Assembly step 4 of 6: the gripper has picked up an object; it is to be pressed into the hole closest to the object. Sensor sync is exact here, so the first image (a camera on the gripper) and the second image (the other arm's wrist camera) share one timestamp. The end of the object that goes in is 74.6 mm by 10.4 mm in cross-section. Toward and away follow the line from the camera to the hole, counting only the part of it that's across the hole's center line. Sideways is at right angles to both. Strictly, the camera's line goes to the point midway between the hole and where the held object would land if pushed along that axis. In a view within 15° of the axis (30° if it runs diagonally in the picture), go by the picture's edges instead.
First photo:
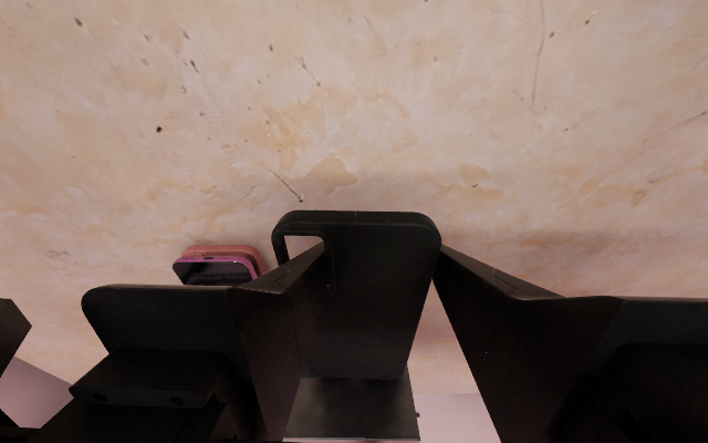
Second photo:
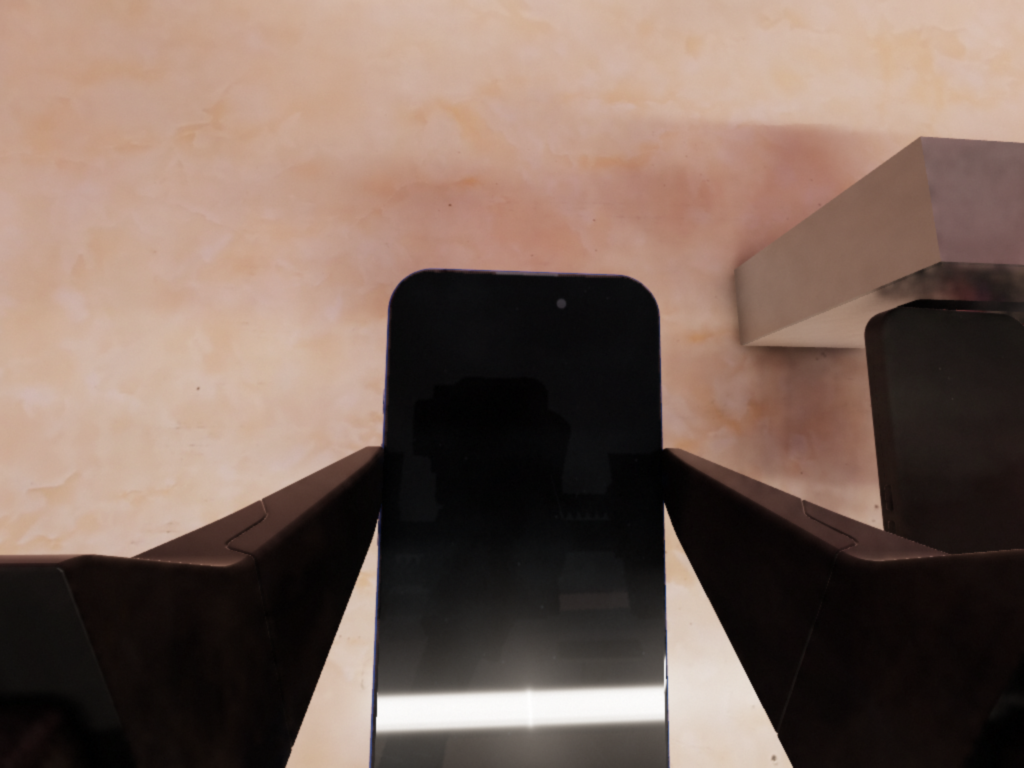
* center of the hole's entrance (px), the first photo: (328, 369)
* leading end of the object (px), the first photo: (355, 371)
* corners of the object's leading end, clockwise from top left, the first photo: (320, 362), (392, 366), (393, 380), (317, 376)
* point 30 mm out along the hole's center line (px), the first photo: (324, 352)
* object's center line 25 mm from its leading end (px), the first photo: (355, 356)
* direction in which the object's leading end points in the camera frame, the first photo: [0.01, 0.83, 0.55]
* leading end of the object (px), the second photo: (943, 312)
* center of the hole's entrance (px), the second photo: (980, 305)
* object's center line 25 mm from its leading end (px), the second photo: (950, 366)
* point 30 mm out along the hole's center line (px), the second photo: (991, 368)
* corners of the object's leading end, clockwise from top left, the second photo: (873, 312), (894, 304), (1015, 313), (988, 319)
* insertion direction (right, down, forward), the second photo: [0.00, -0.99, 0.16]
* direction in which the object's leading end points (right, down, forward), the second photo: [0.03, -0.99, 0.15]
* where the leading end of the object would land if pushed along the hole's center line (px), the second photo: (942, 302)
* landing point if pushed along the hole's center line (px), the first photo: (356, 373)
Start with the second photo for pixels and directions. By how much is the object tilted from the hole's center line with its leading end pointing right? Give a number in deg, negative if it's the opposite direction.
1
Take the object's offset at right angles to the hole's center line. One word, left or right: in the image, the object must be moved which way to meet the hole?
right
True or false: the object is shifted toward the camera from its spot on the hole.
True
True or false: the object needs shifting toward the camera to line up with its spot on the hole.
False
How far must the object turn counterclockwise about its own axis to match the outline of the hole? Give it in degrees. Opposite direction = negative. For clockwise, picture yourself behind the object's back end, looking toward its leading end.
2
